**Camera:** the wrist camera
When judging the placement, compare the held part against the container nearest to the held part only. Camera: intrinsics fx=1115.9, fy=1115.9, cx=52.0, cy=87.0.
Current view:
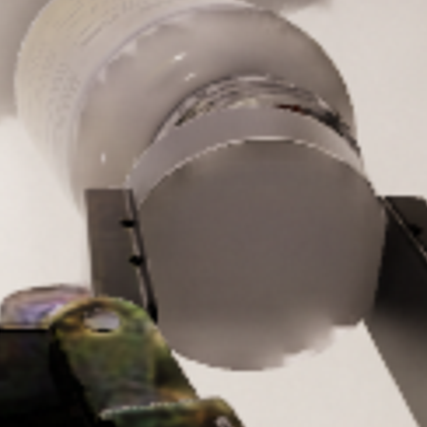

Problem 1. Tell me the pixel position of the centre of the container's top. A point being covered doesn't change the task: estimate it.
(269, 199)

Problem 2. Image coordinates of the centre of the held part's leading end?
(243, 222)

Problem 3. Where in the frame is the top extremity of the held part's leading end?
(252, 104)

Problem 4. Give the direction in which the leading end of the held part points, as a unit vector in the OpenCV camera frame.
[-0.01, -0.39, 0.92]

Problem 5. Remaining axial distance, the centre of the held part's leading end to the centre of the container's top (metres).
0.0103 m

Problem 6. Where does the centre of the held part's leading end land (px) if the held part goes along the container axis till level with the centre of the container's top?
(221, 201)

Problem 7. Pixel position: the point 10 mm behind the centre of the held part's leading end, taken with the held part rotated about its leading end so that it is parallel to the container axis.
(268, 245)

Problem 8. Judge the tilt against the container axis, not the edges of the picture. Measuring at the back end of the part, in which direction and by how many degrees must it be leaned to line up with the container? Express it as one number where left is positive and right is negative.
-11°

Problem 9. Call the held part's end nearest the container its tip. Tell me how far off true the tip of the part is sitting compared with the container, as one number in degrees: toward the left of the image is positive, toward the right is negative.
-11°

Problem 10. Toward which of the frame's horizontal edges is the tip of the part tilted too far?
Toward the top edge

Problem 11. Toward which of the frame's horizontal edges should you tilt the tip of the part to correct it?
Toward the bottom edge
